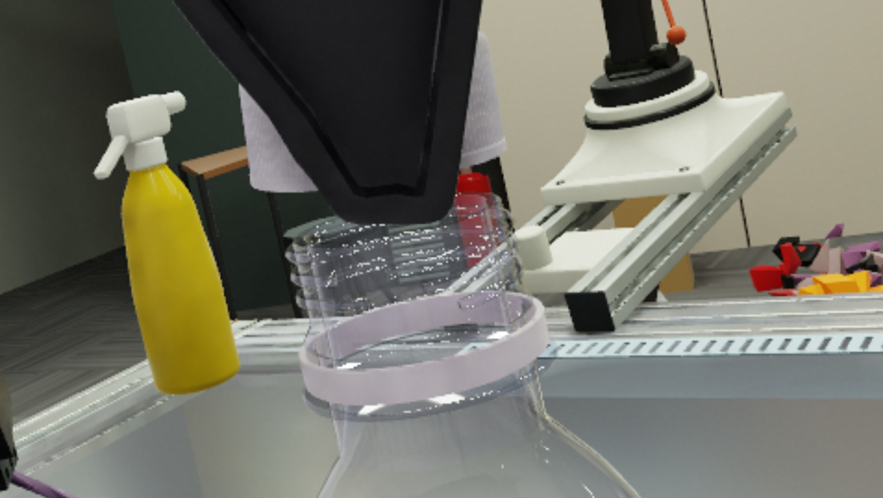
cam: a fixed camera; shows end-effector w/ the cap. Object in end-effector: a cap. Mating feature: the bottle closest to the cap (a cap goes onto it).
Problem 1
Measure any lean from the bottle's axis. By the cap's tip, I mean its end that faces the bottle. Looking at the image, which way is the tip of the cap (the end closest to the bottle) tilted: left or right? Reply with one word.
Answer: left

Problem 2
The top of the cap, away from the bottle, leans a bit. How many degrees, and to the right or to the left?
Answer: 4° to the right

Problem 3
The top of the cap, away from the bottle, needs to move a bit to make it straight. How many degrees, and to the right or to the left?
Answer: 4° to the left
